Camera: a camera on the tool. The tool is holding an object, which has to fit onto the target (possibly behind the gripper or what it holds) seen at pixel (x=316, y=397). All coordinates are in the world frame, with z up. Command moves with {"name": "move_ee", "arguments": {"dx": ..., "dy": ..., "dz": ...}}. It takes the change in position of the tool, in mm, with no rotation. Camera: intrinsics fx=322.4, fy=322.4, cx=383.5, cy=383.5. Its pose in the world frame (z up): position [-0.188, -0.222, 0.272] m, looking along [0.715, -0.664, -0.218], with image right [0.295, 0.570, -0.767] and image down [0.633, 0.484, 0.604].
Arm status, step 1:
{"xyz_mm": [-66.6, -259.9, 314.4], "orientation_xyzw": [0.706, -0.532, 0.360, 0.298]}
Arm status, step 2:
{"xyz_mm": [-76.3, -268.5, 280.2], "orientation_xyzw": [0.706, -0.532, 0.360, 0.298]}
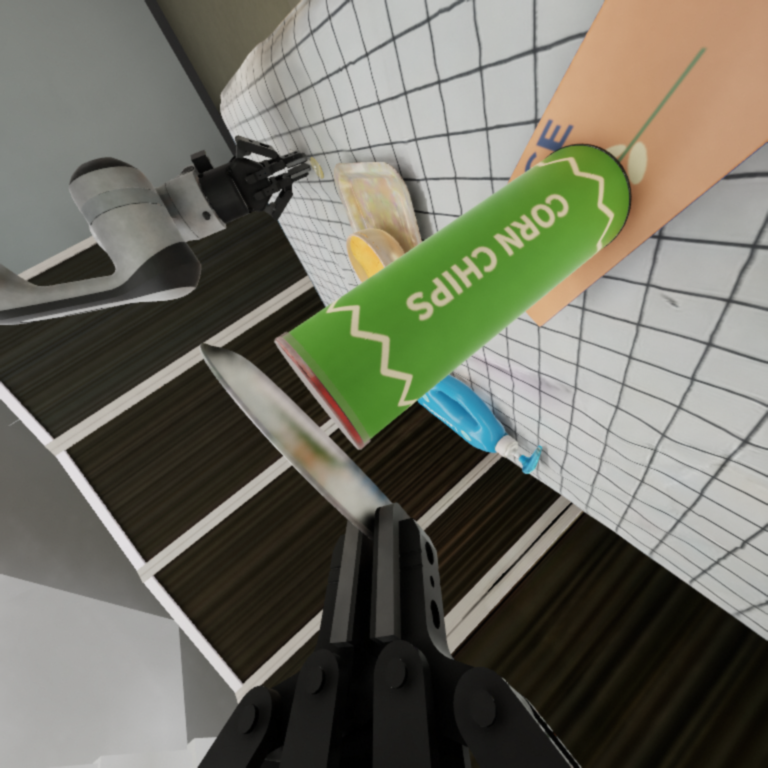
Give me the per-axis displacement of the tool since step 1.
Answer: [-9.7, -8.6, -34.2]
